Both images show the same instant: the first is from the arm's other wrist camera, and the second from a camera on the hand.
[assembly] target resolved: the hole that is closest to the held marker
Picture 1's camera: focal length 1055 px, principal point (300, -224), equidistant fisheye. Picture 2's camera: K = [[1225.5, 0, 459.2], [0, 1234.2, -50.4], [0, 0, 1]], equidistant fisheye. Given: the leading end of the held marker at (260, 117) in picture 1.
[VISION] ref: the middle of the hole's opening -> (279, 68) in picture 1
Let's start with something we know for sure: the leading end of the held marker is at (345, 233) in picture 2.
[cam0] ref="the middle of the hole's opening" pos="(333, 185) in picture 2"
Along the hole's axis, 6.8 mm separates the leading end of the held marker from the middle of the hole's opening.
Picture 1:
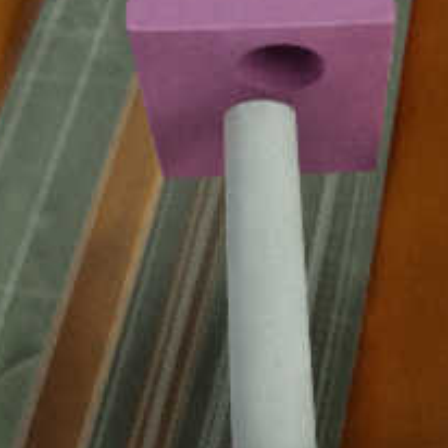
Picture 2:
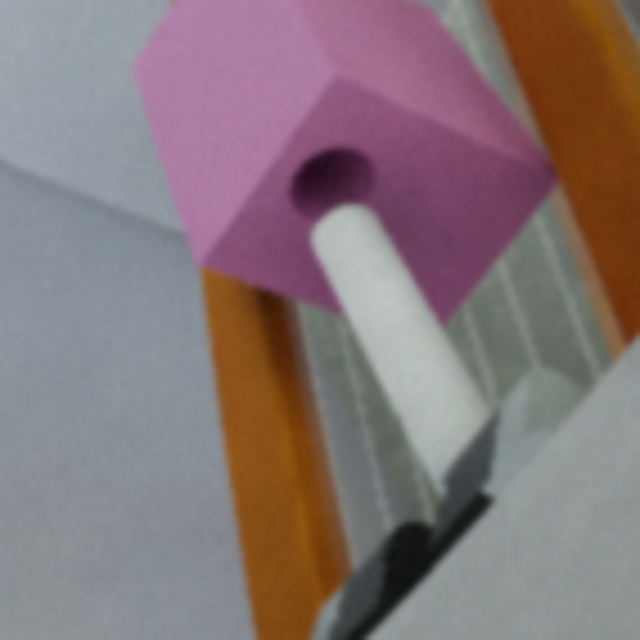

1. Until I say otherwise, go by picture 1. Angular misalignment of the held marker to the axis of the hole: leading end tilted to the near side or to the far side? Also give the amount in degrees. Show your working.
Leading end at (260, 117)
30 mm back along its center line: (268, 329)
If it were straight, that would be at (266, 328)
The difference has a component of 0.4 px to the far side
At about 2.41 px/mm, that's 0.4 / 2.41 = 0.2 mm
Its back end leans asin(0.2 / 30) = 0° that way
=> 0°
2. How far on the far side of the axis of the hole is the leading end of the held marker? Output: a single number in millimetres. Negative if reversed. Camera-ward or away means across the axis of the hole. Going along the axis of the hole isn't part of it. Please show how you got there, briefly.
Picture 1: leading end at (260, 117), hole at (279, 68)
Picture 2: leading end at (345, 233), hole at (333, 185)
Let g be the gap along the axis, d the offset away from picture 1's camera, and s the offset to the right in picture 1
s ≈ -2.9 mm
In picture 1 it looks 6.6 mm out along the axis: 0.85 g + 0.52 d + 0.01 s = 6.6
In picture 2 it looks -1.6 mm across the axis (right is positive): 0.54 d + 0.84 s = -1.6
Solving: g = 6.9 mm, d = 1.5 mm
=> 1.5
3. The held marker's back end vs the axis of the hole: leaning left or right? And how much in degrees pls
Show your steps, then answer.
Leading end at (260, 117)
30 mm back along its center line: (268, 329)
If it were straight, that would be at (266, 328)
The difference has a component of 1.8 px right
At about 8.37 px/mm, that's 1.8 / 8.37 = 0.2 mm
Its back end leans asin(0.2 / 30) = 0° that way
=> 0°
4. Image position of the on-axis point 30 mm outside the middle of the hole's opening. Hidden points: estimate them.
(288, 273)
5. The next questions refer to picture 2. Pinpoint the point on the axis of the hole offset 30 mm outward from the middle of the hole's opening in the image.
(409, 328)
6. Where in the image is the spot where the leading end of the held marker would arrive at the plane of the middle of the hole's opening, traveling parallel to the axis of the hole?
(330, 204)
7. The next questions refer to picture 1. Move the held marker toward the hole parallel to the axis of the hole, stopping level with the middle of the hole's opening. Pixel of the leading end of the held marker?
(258, 75)
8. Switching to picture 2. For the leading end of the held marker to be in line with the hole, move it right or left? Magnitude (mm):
Right, 1.6 mm
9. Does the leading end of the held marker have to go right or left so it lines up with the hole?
Right
